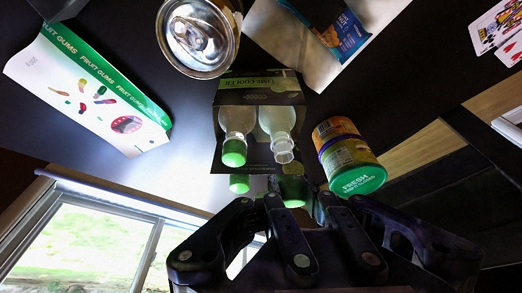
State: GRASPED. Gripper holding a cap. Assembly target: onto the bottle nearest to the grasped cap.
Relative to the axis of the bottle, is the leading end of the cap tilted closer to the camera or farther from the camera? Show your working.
If it were straight, the cap would be seen about 57° from end-on
It's seen about 69° from end-on
Its rear end leans 69 - 57 = 12° farther from the camera, so its leading end points closer to the camera
So: closer
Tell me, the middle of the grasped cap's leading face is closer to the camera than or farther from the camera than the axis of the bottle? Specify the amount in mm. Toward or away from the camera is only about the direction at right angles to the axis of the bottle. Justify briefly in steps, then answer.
Leading end at (289, 184), bottle at (284, 157)
Gap along the axis ≈ 34.5 mm
Pushed straight on, it lands at (284, 156)
Its miss has a component of 1.4 px closer to the camera
Scale that way ≈ 0.65 px/mm
Offset = 1.4 / 0.65 = 2.2 mm
So: closer, 2.2 mm
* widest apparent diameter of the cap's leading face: 29 px
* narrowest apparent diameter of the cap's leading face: 11 px
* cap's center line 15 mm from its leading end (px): (291, 201)
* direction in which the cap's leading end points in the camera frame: [-0.03, -0.83, 0.55]
